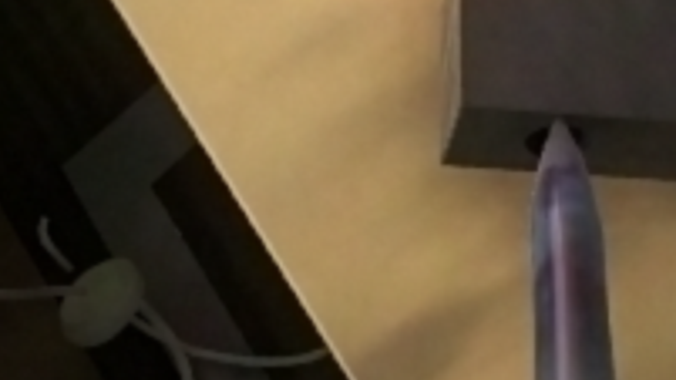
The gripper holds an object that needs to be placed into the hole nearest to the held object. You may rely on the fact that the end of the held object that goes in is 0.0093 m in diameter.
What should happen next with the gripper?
Swing the object's back end 17° farther from the camera, pivoting on its leading end. Move the object 7 mm farther from the camera. Then guide it straight in.
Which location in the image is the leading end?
[559, 122]
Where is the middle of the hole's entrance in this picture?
[557, 142]
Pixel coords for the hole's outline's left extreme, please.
[524, 144]
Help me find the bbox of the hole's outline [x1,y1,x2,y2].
[524, 125, 591, 158]
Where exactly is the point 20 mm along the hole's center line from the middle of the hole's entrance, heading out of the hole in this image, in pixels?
[566, 268]
